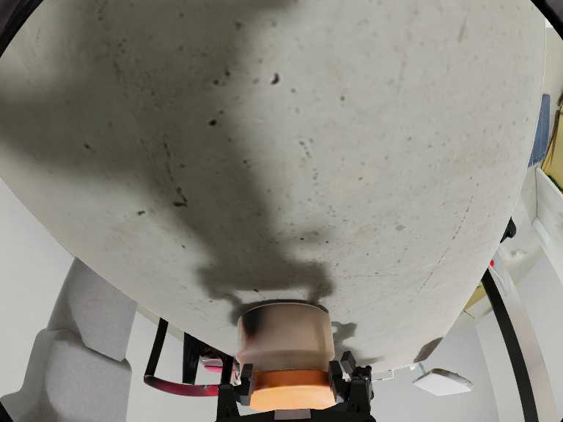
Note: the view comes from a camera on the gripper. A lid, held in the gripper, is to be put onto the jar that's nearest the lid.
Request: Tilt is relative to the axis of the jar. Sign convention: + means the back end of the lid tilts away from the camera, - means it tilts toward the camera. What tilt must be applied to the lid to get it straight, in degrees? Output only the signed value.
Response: +13.0
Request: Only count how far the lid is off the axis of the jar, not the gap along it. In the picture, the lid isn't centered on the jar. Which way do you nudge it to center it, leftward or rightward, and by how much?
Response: Leftward, 6 mm
